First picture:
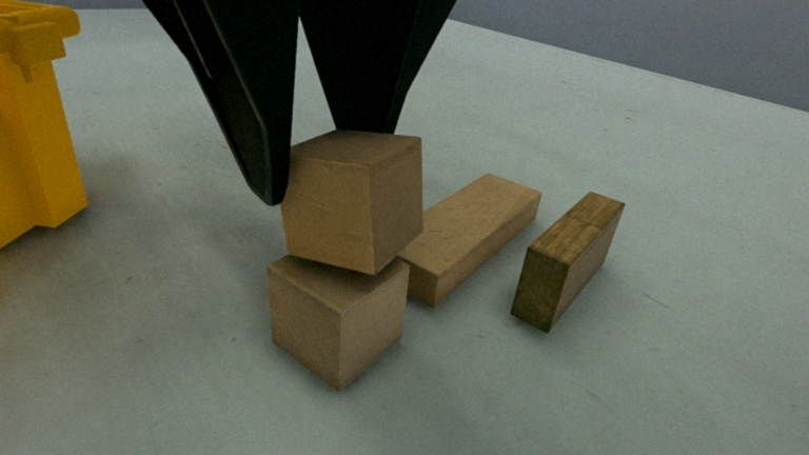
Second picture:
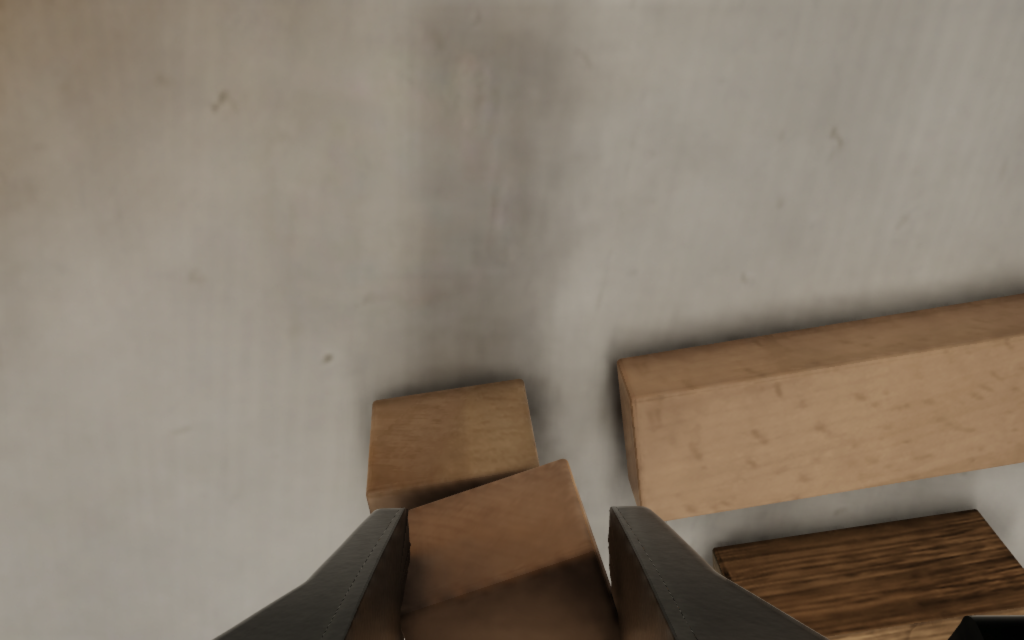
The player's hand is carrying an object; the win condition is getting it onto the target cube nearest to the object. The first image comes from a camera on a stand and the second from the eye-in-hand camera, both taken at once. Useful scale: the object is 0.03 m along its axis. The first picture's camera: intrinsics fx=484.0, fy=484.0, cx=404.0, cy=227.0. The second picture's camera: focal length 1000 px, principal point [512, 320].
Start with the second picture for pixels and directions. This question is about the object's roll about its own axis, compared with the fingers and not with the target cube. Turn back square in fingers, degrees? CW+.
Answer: +17°
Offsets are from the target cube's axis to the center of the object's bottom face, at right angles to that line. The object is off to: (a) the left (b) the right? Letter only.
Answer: b
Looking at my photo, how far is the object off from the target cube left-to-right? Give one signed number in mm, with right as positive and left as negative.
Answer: +8 mm
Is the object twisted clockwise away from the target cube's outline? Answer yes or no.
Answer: No
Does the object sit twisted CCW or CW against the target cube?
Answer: It sits twisted 10° CCW.
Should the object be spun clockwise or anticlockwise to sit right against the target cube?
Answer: clockwise
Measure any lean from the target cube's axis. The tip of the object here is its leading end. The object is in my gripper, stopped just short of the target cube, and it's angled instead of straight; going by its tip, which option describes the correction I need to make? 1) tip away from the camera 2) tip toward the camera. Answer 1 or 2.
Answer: 2
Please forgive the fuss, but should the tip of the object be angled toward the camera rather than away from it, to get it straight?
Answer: Yes
